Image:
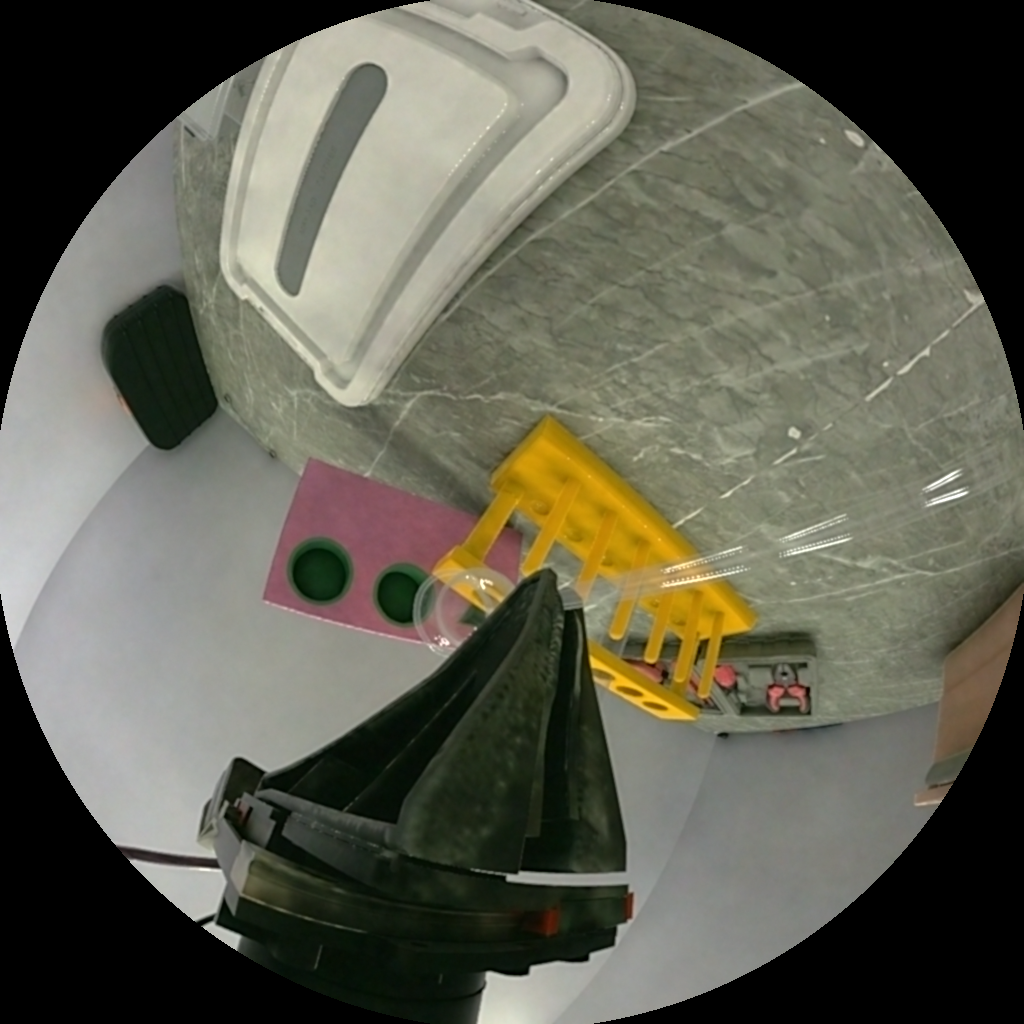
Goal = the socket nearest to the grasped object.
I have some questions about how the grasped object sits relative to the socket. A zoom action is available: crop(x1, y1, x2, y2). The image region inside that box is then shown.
crop(330, 380, 850, 900)
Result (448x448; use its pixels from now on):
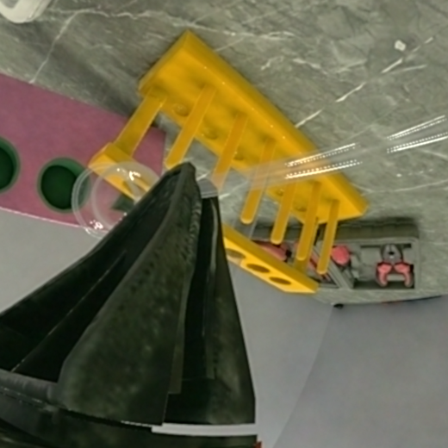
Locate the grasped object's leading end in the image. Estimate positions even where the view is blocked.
(107, 201)
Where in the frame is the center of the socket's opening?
(64, 185)
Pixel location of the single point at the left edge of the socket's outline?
(40, 182)
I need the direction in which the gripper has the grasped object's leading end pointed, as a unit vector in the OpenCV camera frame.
[-0.63, 0.29, 0.72]
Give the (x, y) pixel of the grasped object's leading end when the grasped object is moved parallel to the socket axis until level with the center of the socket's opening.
(54, 206)
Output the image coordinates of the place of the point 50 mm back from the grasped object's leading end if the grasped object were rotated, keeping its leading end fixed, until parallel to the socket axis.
(166, 193)
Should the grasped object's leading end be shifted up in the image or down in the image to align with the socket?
Up
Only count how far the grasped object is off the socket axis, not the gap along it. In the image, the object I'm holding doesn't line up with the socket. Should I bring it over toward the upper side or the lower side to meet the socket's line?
upper
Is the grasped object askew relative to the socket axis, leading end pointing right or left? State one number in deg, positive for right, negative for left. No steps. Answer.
-7
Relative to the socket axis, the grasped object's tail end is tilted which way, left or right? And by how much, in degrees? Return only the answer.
Right, 7°
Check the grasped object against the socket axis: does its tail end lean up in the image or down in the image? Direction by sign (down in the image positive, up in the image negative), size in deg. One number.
-1
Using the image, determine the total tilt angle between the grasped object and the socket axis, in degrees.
7°
